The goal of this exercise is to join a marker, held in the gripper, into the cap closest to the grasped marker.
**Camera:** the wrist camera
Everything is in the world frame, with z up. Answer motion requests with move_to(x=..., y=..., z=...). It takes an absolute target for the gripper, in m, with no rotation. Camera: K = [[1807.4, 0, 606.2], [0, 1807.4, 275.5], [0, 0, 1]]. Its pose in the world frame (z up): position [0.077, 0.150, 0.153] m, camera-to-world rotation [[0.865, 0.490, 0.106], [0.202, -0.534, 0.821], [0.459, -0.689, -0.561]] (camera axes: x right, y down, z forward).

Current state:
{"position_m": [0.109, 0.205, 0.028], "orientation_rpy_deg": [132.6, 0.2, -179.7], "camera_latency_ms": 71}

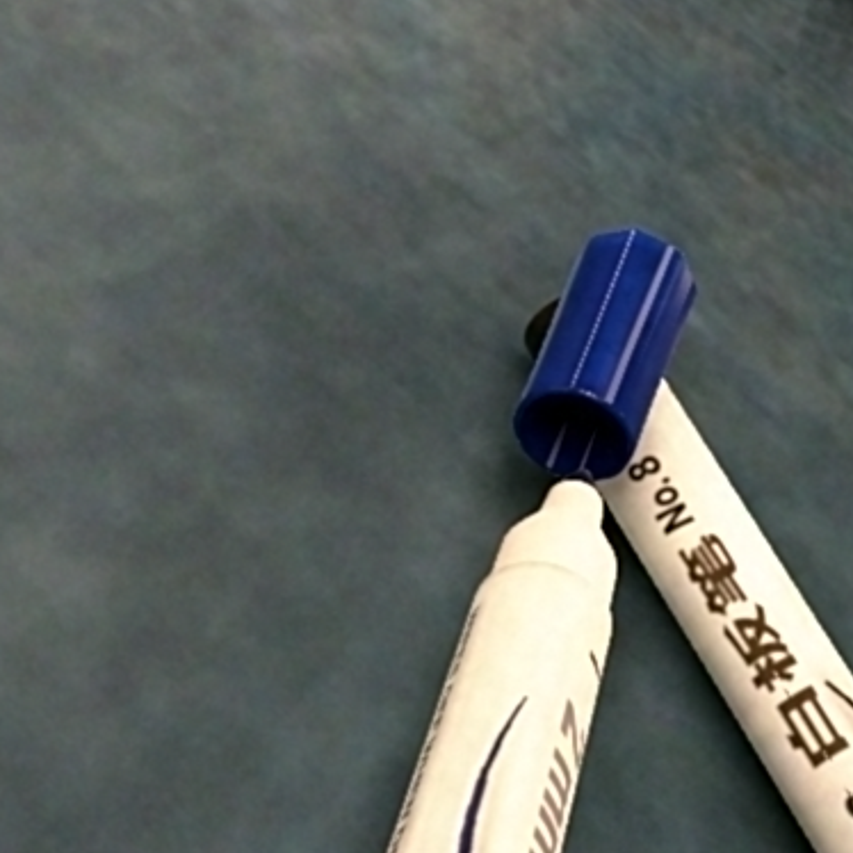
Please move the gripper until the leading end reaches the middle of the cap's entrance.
move_to(x=0.106, y=0.207, z=0.030)
